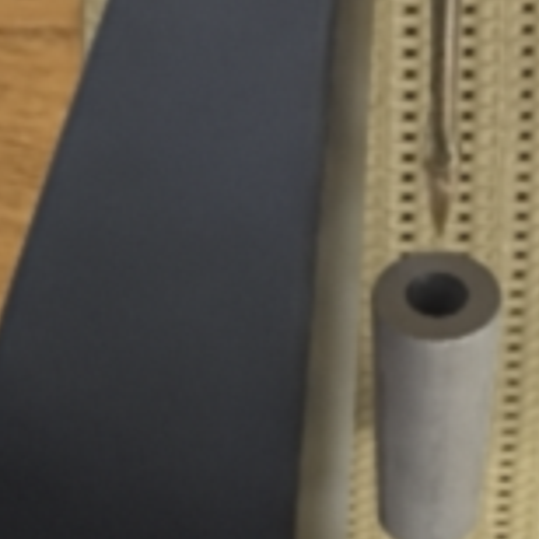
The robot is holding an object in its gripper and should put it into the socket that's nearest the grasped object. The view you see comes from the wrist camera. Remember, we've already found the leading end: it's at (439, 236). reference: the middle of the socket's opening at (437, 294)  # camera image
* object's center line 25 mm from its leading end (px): (444, 43)
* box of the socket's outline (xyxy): [404, 272, 469, 317]
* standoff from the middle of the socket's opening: 20 mm
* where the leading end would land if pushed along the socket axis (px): (435, 342)
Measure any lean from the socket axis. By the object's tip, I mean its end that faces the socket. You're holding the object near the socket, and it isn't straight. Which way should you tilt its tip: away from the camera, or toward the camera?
away
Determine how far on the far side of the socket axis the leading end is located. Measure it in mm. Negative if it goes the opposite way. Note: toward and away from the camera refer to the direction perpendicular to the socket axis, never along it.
-8
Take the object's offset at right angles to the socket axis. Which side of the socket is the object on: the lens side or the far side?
the lens side
